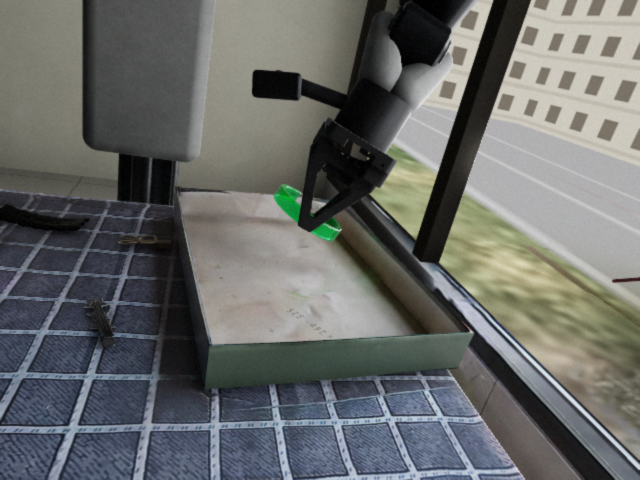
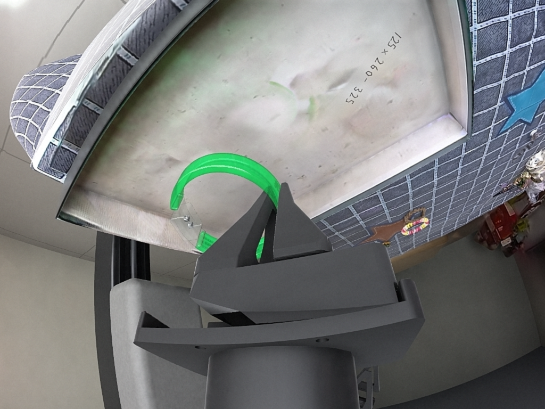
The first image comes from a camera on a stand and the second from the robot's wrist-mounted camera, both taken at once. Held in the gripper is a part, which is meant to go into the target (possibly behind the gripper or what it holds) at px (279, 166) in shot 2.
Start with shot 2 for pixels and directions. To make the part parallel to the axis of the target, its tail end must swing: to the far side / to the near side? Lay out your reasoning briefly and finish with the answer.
Leading end at [231, 205]
10 mm back along its center line: [228, 215]
If it were straight, that would be at [233, 219]
The difference has a component of 3.0 px to the near side
At about 0.76 px/mm, that's 3.0 / 0.76 = 3.9 mm
Its tail end leans asin(3.9 / 10) = 23° that way, so its leading end points to the far side
Answer: far side

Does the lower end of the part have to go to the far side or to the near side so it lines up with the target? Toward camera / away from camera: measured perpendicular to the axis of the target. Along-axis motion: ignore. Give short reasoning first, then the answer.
Shot 2: leading end at [231, 205], target at [279, 166]
Shot 1: leading end at [303, 218], target at [297, 247]
Let g be the gap along the axis, d the offset away from shot 2's camera, and s the offset to the right in shot 2
s ≈ -36.4 mm
In shot 2 it looks 15.6 mm out along the axis: 0.81 g + 0.58 d + 0.07 s = 15.6
In shot 1 it looks 0.2 mm across the axis (right is positive): -0.98 d - 0.2 s = 0.2
Solving: g = 17.2 mm, d = 7.2 mm
Answer: near side

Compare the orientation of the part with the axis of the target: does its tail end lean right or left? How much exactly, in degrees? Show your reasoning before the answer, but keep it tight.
Leading end at [231, 205]
10 mm back along its center line: [228, 215]
If it were straight, that would be at [233, 219]
The difference has a component of 3.0 px left
At about 1.58 px/mm, that's 3.0 / 1.58 = 1.9 mm
Its tail end leans asin(1.9 / 10) = 11° that way, so its leading end points right
Answer: left, 11 degrees
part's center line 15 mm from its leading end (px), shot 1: [312, 206]
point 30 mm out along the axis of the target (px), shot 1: [303, 219]
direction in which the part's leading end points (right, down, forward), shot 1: [-0.60, 0.76, 0.23]
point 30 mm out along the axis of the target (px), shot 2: [290, 205]
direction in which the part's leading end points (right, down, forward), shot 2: [0.03, -0.62, 0.78]
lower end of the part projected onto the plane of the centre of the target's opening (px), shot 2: [227, 183]
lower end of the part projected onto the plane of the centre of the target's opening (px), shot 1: [300, 233]

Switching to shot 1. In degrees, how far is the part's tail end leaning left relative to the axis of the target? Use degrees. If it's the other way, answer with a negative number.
-25
